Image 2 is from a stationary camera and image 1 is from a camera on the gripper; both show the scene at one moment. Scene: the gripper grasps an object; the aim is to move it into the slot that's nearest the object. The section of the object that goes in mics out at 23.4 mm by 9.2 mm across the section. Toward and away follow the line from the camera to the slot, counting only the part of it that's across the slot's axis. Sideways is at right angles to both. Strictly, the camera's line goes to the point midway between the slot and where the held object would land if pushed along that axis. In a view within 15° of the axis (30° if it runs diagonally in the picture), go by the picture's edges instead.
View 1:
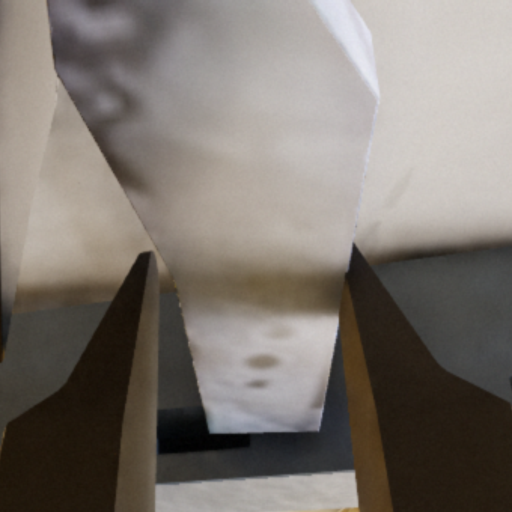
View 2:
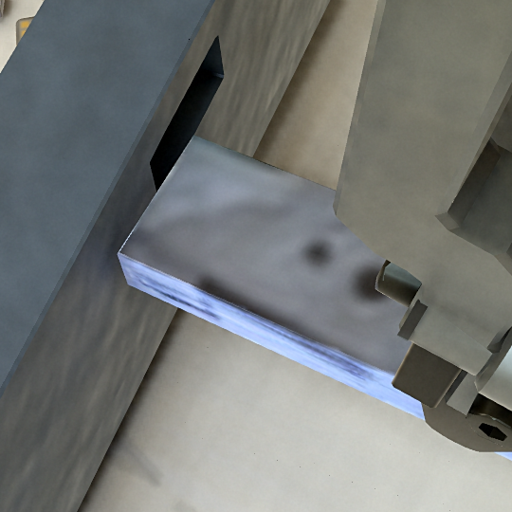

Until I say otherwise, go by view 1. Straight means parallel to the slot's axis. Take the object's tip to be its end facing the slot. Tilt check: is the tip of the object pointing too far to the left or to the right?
left
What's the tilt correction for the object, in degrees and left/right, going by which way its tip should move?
3.8° right
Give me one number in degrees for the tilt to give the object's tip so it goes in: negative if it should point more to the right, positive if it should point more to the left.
-3.8°
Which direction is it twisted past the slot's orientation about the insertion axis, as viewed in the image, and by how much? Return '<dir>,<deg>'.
clockwise,1.8
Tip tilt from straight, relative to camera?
5.4° away from the camera.
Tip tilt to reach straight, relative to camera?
5.4° toward the camera.
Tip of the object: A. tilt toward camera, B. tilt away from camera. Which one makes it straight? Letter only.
A
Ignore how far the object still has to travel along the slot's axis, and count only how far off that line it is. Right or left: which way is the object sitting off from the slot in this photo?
right
